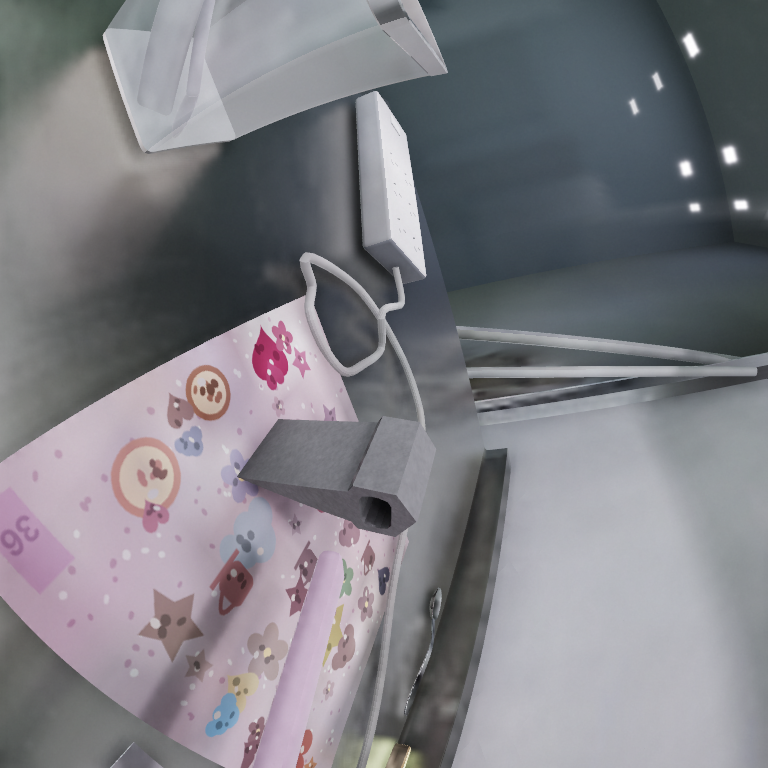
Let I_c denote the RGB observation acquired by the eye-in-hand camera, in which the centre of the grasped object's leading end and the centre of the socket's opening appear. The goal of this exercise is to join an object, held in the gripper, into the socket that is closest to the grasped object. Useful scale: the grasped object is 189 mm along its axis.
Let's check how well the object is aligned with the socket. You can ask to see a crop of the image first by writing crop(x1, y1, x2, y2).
crop(140, 390, 460, 710)
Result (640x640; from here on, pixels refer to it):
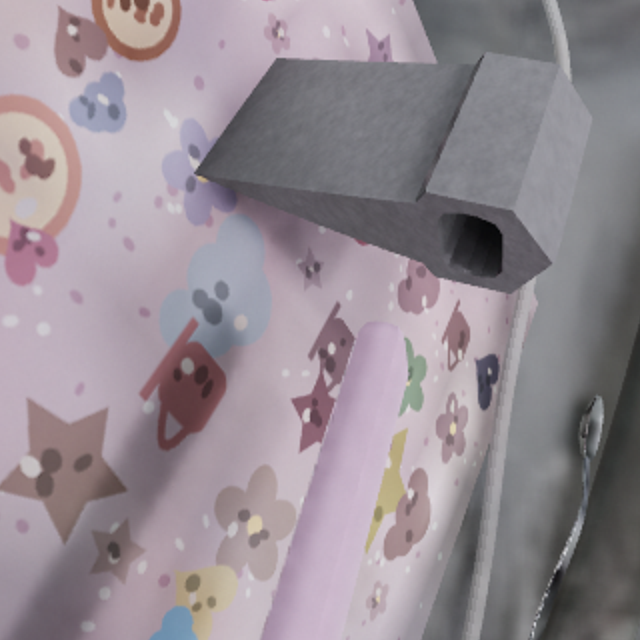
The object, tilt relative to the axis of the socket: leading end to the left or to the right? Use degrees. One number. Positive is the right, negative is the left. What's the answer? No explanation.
-5.2
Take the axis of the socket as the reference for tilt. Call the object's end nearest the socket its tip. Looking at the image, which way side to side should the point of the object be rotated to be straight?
Right
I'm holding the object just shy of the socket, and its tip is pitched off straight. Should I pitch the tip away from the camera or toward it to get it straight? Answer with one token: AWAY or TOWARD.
TOWARD
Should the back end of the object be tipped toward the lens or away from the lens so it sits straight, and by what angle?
Away from the lens, 9.3°
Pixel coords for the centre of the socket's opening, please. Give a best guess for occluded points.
(470, 246)
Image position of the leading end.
(387, 341)
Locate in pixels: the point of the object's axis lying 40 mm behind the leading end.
(321, 560)
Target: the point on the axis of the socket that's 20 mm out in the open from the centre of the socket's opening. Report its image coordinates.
(436, 338)
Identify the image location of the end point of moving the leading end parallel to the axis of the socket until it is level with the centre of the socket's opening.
(431, 233)
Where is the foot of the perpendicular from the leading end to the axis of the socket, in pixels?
(429, 356)
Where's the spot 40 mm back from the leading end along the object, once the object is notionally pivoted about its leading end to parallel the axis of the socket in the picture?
(293, 560)
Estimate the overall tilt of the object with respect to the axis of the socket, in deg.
10.7°
